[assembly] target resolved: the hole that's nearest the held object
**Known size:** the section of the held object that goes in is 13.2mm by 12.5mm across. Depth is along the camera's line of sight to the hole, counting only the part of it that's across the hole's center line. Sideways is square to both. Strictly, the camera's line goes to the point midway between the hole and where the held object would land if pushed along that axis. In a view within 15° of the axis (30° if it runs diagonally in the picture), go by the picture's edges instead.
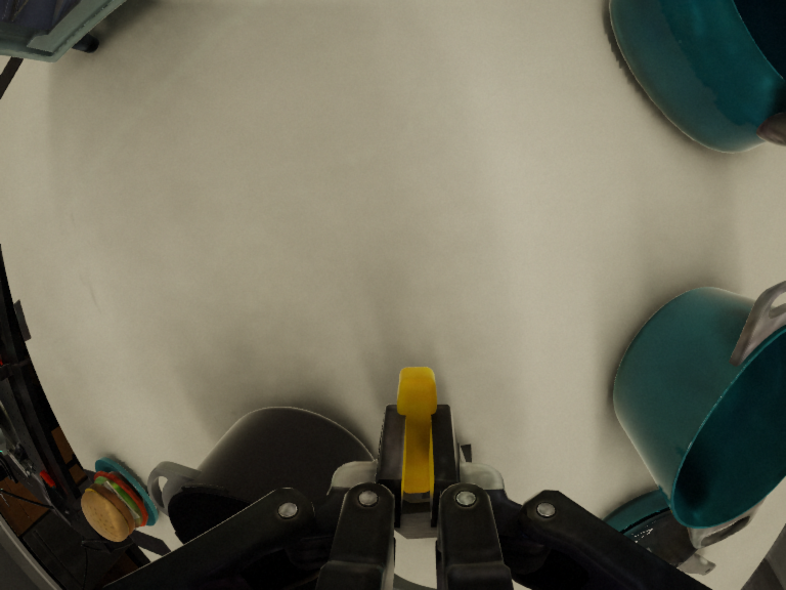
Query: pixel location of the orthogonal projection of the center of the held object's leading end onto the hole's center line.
(421, 480)

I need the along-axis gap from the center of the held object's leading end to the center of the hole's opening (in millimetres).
1.6 mm

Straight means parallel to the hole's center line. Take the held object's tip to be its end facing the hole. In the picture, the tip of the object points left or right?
left

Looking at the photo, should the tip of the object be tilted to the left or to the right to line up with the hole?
To the right.

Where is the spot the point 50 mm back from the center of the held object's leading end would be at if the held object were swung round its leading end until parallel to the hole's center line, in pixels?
(372, 426)

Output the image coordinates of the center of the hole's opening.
(422, 481)

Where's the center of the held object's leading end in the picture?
(416, 485)

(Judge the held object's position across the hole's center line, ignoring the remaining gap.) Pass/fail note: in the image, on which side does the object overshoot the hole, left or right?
Left

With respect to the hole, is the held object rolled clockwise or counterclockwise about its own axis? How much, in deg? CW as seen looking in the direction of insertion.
counterclockwise, 4°

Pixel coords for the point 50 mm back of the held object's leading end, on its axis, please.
(416, 383)

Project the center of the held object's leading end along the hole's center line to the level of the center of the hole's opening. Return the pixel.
(417, 486)

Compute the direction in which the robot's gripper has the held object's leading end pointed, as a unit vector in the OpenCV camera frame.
[0.03, 0.95, 0.32]

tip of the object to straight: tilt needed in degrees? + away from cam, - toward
+10°

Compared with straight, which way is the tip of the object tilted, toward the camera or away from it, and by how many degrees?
Toward the camera, 10°
